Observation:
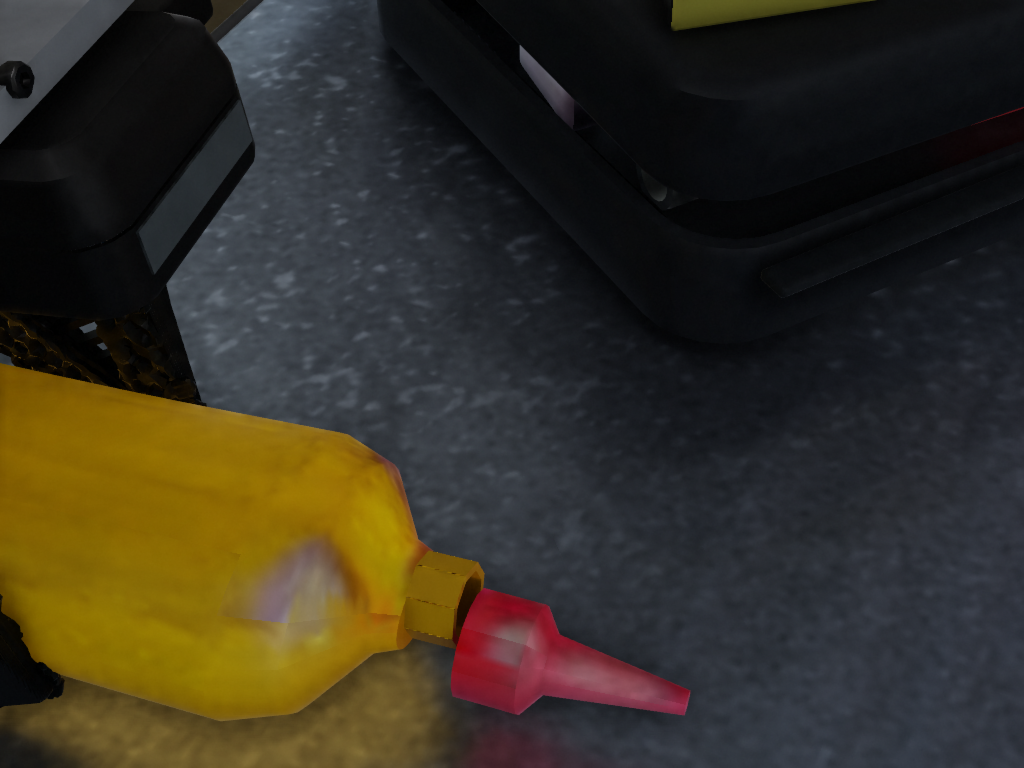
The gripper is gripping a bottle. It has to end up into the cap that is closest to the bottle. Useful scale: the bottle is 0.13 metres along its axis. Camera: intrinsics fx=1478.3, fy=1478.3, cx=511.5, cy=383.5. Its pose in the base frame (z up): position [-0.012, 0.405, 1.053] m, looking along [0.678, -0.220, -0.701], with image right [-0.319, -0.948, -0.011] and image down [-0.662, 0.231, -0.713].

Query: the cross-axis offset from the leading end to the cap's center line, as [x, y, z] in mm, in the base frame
[-2.6, 2.0, -5.5]
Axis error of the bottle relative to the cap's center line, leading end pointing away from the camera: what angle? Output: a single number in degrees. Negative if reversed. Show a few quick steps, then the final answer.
Leading end at (468, 606)
50 mm back along its center line: (211, 542)
If it were straight, that would be at (209, 533)
The difference has a component of 4.2 px further from the camera
At about 2.31 px/mm, that's 4.2 / 2.31 = 1.8 mm
Its back end leans asin(1.8 / 50) = 2° that way, so its leading end points nearer to the camera
Final answer: -2
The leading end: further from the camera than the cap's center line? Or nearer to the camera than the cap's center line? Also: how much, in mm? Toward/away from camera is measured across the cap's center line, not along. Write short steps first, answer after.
Leading end at (468, 606), cap at (471, 642)
Gap along the axis ≈ 1.6 mm
Pushed straight in, it lands at (477, 608)
Its miss has a component of 3.7 px nearer to the camera
Scale that way ≈ 1.39 px/mm
Offset = 3.7 / 1.39 = 2.7 mm
Final answer: 2.7 mm nearer
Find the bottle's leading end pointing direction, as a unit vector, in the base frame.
[-0.62, -0.79, 0.06]
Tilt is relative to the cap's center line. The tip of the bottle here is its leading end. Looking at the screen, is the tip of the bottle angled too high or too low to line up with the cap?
Too high
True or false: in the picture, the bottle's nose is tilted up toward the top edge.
True
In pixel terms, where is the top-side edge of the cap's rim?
(485, 595)
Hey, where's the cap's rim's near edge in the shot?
(460, 640)
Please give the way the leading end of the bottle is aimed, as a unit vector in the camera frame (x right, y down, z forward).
[0.94, 0.19, -0.28]
